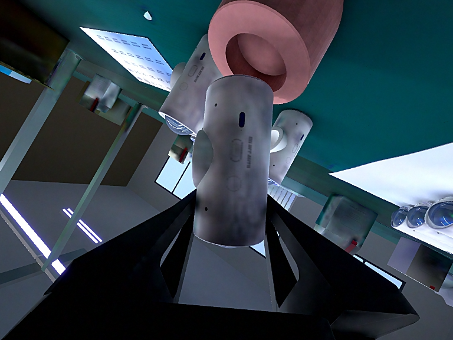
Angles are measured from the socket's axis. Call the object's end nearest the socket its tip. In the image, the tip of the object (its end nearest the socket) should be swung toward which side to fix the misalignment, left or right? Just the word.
right
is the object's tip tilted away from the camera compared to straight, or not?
yes
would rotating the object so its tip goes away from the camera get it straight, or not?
no
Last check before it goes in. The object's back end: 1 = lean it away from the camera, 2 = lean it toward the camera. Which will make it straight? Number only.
1
